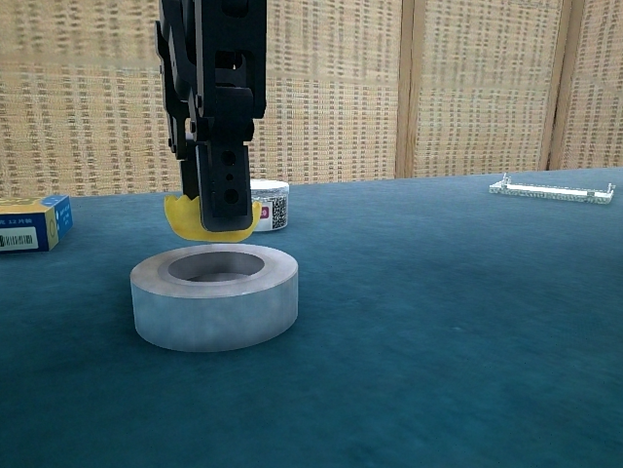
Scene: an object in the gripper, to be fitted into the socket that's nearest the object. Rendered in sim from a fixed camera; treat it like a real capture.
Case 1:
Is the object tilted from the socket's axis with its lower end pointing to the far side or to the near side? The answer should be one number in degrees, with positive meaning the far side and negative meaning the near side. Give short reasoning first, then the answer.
If it were straight, the object would be seen about 75° from end-on
It's seen about 88° from end-on
Its tail end leans 88 - 75 = 13° to the far side, so its lower end points to the near side
Answer: -13

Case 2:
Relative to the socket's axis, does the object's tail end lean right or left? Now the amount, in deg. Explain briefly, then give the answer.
Lower end at (212, 240)
10 mm back along its center line: (213, 220)
If it were straight, that would be at (211, 221)
The difference has a component of 2.2 px right
At about 2.06 px/mm, that's 2.2 / 2.06 = 1.1 mm
Its tail end leans asin(1.1 / 10) = 6° that way, so its lower end points left
Answer: Right, 6°

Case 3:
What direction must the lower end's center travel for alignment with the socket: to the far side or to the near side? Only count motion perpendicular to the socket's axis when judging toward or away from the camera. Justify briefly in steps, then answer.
Lower end at (212, 240), socket at (217, 265)
Gap along the axis ≈ 11.0 mm
Pushed straight in, it lands at (213, 261)
Its miss has a component of 4.0 px to the far side
Scale that way ≈ 0.62 px/mm
Offset = 4.0 / 0.62 = 6.5 mm
Answer: Near side
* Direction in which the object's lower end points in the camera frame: [-0.06, 1.00, 0.00]
